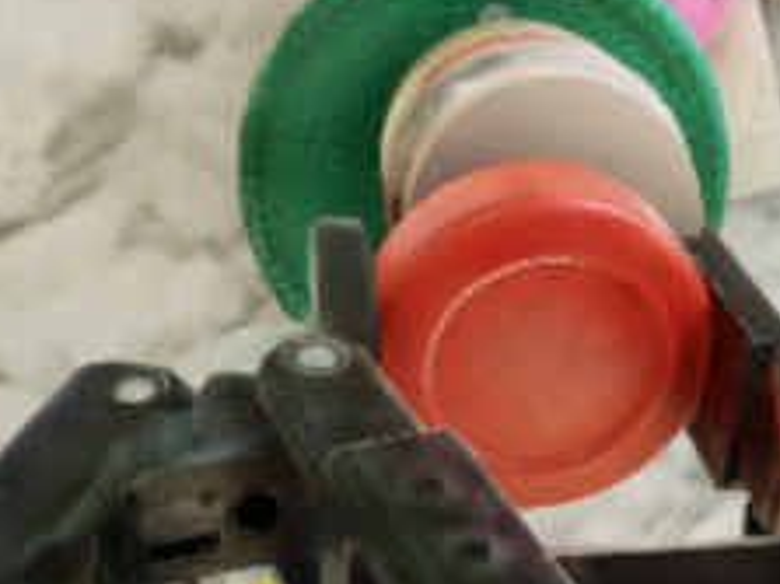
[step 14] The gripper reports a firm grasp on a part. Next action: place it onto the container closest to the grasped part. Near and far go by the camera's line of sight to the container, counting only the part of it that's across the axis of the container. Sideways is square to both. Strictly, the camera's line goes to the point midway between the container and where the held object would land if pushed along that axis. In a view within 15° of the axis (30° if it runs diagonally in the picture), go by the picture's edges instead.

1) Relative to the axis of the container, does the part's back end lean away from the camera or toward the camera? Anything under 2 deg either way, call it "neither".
away
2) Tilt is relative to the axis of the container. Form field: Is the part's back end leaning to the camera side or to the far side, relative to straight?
The back end leans 9.0° to the far side.
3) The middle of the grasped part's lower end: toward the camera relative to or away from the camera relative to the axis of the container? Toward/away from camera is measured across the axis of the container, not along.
away
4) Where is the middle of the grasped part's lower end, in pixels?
(526, 317)
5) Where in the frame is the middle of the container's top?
(557, 225)
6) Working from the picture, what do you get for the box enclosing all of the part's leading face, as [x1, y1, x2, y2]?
[359, 160, 686, 457]
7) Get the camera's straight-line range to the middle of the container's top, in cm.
16.3 cm
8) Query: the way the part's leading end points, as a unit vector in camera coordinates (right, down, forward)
[-0.01, -0.45, 0.89]
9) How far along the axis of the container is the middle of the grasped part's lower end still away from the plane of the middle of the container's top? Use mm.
4.1 mm
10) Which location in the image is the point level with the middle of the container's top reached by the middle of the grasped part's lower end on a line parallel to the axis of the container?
(522, 308)
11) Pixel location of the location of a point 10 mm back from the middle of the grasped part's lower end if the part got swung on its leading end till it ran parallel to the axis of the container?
(536, 343)
